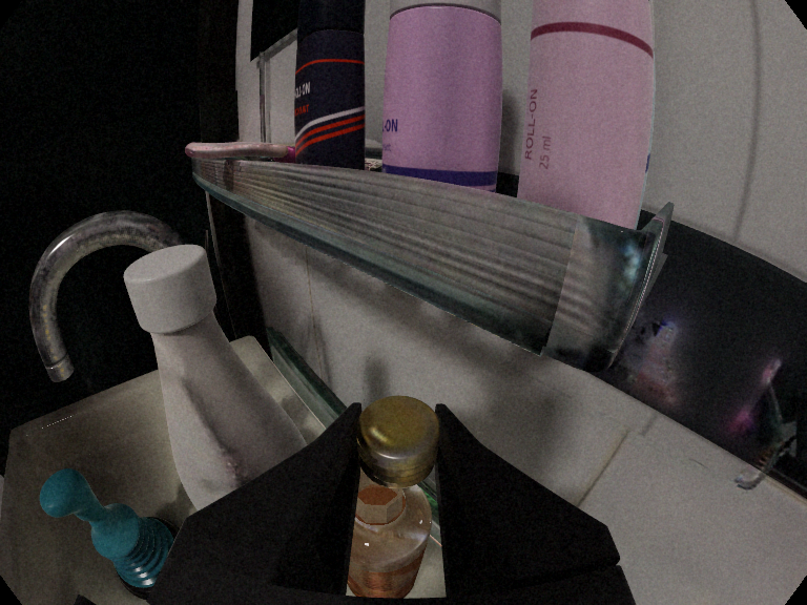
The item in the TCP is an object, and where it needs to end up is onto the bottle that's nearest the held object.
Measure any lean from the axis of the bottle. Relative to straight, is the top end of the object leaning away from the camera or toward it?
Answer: It leans 4.5 degrees toward the camera.
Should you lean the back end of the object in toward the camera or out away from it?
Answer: away
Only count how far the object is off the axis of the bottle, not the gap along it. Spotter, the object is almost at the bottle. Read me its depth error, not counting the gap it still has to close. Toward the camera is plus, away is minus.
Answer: -2.4 mm
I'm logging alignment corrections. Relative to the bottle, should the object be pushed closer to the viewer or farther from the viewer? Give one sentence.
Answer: It should be pushed closer to the viewer.
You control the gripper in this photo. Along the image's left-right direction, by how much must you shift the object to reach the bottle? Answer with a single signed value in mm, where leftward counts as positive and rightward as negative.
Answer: +7.7 mm
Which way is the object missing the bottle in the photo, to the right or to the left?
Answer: It's missing it to the right.
